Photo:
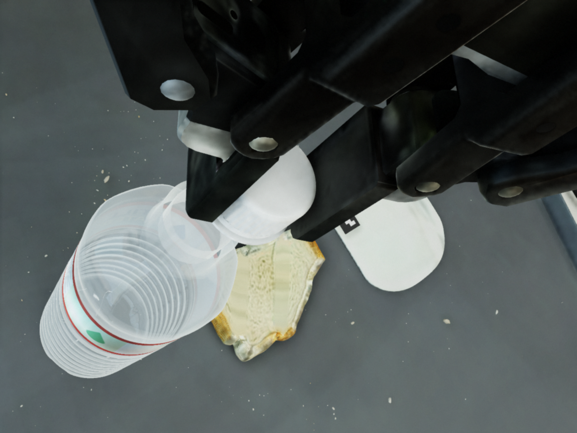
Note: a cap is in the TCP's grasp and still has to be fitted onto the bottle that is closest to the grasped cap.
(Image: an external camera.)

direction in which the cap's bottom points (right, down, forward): [-0.50, 0.36, 0.79]
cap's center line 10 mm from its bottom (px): [263, 183]
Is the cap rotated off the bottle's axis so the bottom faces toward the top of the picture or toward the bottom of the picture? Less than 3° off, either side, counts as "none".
none
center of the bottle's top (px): [204, 218]
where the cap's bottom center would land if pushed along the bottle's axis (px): [209, 231]
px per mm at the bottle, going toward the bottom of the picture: 2.9
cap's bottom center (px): [246, 198]
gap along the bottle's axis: 27.8 mm
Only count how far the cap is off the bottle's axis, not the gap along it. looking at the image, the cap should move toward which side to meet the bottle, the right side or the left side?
the left side
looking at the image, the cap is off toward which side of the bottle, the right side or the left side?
the right side
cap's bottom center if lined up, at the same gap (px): [240, 182]
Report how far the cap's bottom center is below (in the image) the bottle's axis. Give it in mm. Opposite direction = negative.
+4.3
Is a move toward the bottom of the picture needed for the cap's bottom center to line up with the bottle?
no
